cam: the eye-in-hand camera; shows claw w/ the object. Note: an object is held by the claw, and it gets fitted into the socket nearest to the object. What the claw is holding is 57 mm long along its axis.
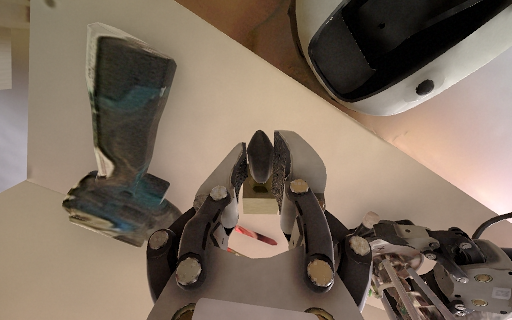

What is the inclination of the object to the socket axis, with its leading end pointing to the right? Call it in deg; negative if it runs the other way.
6
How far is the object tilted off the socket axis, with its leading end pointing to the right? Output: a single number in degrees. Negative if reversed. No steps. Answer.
6
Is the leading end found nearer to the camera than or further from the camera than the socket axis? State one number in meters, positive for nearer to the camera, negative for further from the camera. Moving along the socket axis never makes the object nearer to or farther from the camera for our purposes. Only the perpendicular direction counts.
0.0005
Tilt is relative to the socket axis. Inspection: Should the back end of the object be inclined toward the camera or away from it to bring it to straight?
The back end should be inclined 8° toward the camera.
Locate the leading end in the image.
(261, 181)
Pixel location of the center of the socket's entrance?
(261, 182)
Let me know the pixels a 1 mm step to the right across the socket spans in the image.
1.1
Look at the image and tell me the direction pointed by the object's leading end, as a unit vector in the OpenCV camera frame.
[0.04, 0.65, 0.76]
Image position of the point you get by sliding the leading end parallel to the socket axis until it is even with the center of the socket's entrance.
(261, 182)
